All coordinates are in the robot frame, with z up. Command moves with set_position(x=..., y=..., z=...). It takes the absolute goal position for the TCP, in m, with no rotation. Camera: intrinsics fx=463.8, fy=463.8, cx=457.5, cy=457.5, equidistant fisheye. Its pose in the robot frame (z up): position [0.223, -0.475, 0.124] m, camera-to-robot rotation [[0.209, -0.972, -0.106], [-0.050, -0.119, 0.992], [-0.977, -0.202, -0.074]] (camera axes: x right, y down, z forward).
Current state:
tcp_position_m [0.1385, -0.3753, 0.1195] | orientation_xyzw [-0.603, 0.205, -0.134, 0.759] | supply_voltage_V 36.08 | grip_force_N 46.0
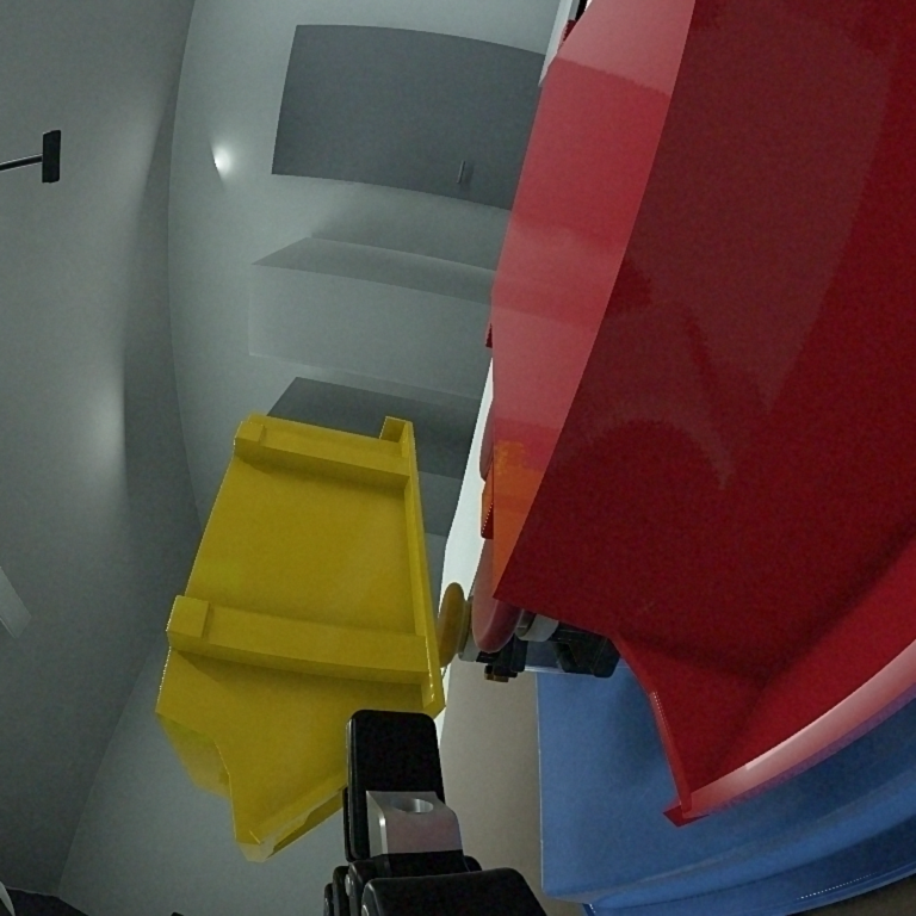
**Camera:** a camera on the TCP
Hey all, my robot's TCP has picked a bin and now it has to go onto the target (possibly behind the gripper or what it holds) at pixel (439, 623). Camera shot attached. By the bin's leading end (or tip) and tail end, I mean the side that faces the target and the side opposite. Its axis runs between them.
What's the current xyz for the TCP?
[0.1385, -0.3753, 0.1195]

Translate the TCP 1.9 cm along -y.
set_position(x=0.1385, y=-0.3943, z=0.1195)
